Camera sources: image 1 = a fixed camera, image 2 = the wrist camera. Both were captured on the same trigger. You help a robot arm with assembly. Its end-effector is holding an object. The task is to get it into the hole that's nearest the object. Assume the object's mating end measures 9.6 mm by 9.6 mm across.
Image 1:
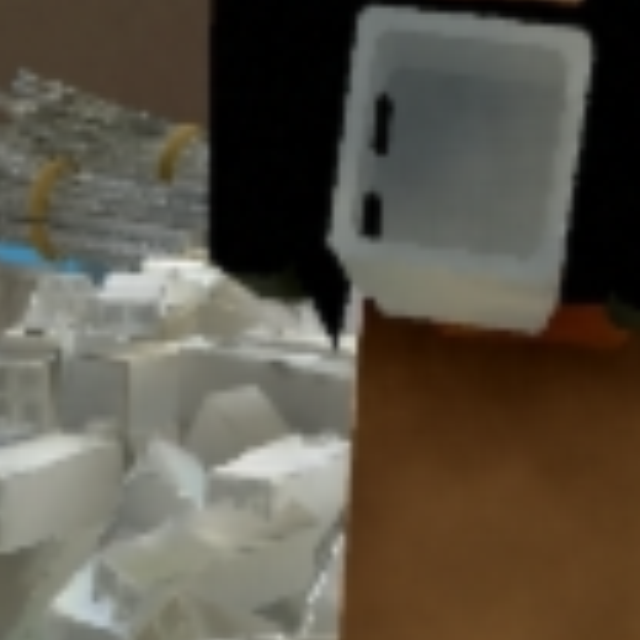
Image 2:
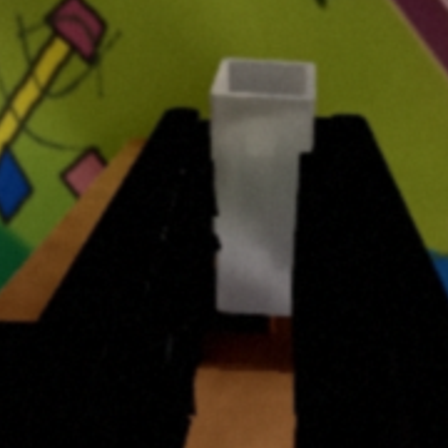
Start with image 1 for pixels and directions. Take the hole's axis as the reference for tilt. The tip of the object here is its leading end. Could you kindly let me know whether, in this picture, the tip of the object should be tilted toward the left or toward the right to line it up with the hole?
The tip should be tilted toward the right.

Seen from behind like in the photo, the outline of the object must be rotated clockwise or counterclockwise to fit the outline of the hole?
counterclockwise

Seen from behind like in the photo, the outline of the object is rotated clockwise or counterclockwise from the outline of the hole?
clockwise

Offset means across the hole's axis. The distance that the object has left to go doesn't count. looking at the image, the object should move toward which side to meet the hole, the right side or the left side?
the right side

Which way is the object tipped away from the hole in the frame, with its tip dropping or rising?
dropping

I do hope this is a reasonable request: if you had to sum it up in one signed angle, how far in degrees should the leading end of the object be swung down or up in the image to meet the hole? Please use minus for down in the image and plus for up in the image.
+13°

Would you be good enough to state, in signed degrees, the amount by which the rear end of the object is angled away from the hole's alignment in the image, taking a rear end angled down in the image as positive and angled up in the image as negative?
-13°
